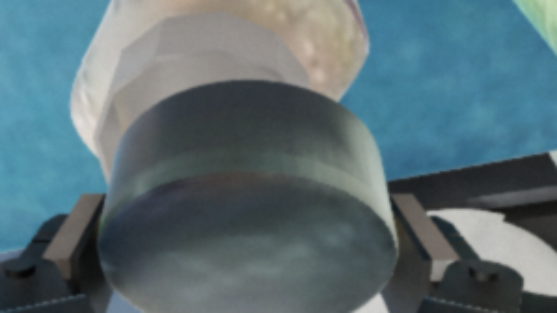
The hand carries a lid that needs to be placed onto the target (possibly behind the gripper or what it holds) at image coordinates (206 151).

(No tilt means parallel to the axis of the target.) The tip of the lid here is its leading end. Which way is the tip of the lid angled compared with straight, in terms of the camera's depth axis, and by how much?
Toward the camera, 12°

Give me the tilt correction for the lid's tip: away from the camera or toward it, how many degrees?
Away from the camera, 12°

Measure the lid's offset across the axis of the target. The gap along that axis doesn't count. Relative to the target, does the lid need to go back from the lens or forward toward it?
Back from the lens, 1.0 mm.

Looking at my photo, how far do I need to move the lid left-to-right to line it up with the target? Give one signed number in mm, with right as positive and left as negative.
-10.0 mm
